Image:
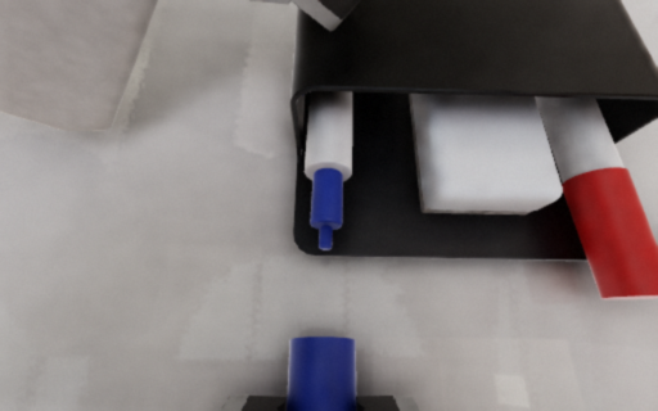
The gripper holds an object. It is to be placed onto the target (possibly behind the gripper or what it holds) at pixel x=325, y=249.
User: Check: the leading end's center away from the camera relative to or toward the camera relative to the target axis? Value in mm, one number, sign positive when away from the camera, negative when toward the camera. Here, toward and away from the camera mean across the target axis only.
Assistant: -2.0
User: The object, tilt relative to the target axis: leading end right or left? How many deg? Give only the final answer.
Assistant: Left, 1°
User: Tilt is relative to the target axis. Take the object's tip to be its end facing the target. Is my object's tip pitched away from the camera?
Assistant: Yes.
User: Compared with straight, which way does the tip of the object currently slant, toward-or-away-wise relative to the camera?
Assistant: Away from the camera
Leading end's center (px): (322, 340)
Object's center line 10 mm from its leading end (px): (322, 380)
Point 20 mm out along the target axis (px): (323, 314)
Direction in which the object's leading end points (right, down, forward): [0.01, -0.86, 0.50]
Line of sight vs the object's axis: 85°
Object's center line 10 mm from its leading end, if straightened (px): (321, 380)
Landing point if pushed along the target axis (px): (324, 247)
